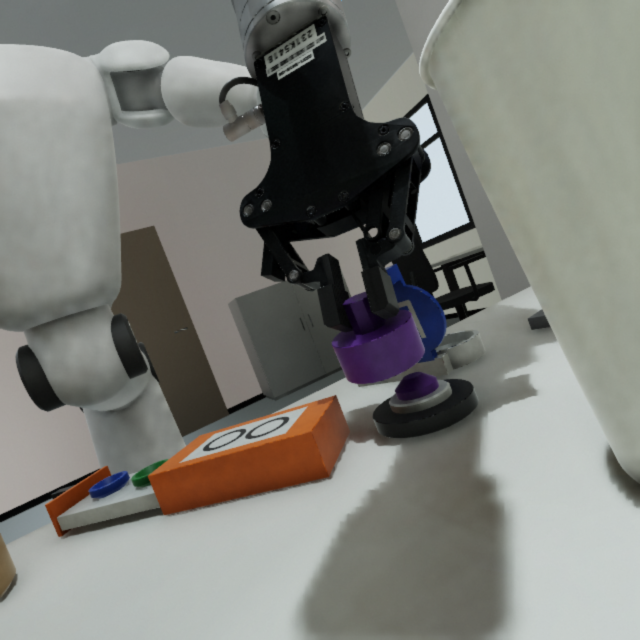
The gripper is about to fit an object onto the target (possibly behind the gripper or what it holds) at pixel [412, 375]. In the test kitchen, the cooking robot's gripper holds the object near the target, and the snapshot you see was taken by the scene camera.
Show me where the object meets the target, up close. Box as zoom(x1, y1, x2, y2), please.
zoom(300, 270, 460, 430)
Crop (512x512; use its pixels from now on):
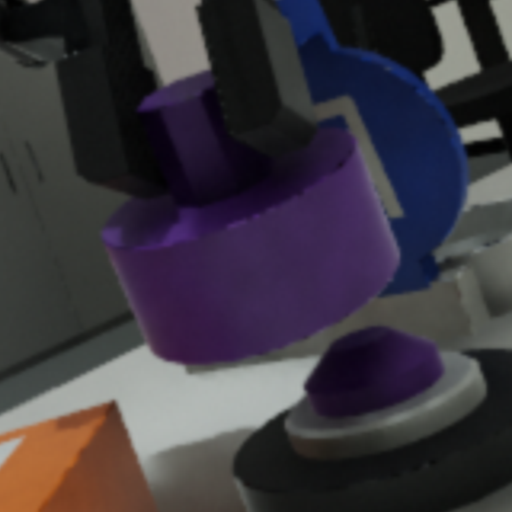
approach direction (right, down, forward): [0.36, 0.93, 0.05]
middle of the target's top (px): (359, 338)
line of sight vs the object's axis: 69°
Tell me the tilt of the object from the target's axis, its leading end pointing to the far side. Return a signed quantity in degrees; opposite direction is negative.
9
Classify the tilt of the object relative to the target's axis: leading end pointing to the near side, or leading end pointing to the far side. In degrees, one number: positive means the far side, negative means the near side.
9
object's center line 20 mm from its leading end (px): (220, 171)
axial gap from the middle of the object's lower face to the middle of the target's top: 10.5 mm
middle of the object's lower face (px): (271, 296)
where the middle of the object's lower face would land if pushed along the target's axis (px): (296, 364)
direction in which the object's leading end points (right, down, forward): [0.39, 0.90, 0.21]
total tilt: 9°
